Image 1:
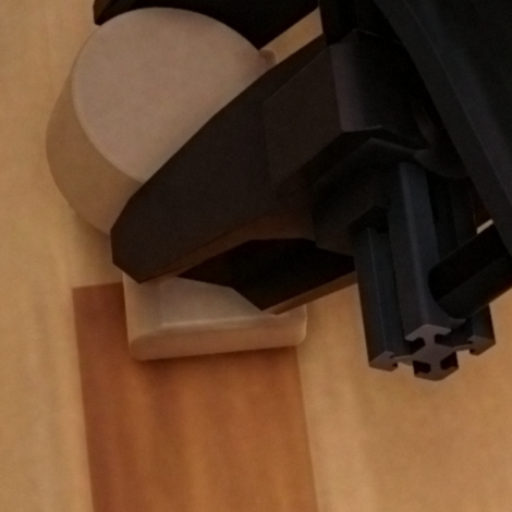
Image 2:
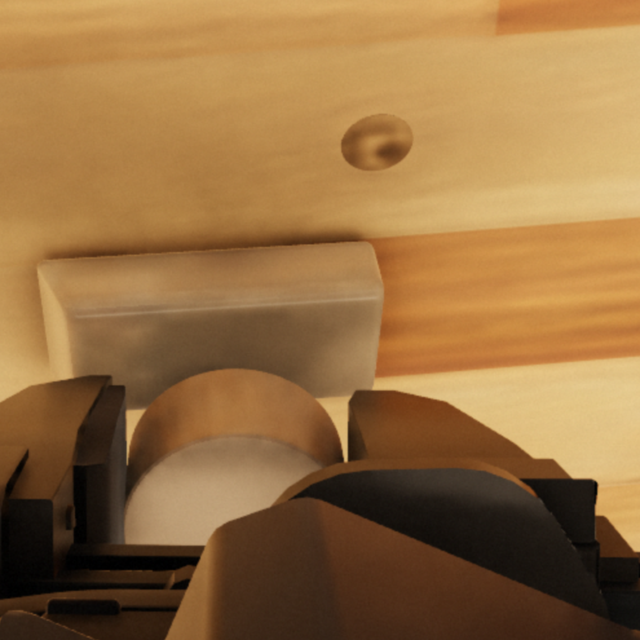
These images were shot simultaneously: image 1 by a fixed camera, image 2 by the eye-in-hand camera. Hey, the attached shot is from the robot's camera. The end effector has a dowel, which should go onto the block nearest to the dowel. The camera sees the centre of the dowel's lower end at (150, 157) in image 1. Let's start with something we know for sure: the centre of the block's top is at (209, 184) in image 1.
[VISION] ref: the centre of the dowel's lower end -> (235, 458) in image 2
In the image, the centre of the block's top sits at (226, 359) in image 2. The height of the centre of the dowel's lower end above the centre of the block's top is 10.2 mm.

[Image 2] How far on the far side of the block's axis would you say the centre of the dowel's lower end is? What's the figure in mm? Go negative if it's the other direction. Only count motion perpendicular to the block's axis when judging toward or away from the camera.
+7.3
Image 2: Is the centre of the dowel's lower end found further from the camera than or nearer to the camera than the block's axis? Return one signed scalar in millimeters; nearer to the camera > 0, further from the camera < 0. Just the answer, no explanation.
-7.3
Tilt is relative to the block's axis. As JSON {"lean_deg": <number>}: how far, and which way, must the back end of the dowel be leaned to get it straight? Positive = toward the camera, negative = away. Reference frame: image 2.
{"lean_deg": -18}
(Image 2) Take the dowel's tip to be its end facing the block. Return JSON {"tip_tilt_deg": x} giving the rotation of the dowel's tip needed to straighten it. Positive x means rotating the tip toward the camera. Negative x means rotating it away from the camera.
{"tip_tilt_deg": 18}
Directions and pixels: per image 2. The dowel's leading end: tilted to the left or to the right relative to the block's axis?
right
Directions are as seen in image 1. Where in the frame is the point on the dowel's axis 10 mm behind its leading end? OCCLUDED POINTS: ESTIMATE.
(171, 116)
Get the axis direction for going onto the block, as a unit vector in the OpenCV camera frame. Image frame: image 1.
[-0.12, 0.43, 0.90]
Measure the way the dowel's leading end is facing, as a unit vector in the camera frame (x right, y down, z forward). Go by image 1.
[-0.40, 0.50, 0.77]
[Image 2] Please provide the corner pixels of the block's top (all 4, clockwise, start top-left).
(63, 313), (387, 292), (374, 401), (76, 421)
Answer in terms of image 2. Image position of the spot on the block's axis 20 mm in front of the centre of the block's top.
(241, 488)
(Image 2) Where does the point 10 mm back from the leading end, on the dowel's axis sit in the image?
(236, 508)
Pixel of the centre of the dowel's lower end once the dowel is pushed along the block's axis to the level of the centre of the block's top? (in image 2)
(227, 395)
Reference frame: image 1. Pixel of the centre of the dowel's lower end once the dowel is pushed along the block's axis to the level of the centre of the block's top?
(153, 190)
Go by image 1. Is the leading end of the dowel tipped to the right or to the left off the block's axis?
left
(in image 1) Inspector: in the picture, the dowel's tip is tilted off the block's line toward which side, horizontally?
Left
